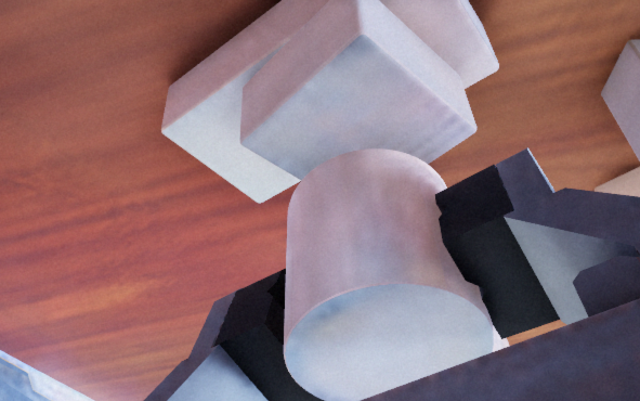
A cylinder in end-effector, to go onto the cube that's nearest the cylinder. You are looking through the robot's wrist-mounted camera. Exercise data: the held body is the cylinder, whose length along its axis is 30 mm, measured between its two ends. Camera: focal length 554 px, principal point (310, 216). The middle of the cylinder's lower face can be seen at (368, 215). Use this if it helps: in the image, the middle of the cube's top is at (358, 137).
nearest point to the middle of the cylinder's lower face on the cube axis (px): (363, 172)
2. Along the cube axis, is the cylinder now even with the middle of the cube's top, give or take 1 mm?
no
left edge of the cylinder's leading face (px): (289, 227)
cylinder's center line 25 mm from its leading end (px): (384, 327)
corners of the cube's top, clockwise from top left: (235, 144), (363, 28), (481, 131), (355, 215)
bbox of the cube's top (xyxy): [235, 28, 481, 215]
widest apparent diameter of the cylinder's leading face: 163 px
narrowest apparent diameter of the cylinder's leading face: 124 px
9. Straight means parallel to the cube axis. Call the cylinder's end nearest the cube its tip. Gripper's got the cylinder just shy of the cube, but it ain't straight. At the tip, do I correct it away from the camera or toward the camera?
Toward
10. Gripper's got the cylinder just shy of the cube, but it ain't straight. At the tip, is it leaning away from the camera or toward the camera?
Away
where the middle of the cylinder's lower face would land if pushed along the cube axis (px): (364, 182)
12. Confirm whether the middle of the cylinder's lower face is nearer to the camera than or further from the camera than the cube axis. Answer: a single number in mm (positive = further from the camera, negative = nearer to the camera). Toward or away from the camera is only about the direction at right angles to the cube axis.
12
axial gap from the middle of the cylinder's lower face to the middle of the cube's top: 8 mm
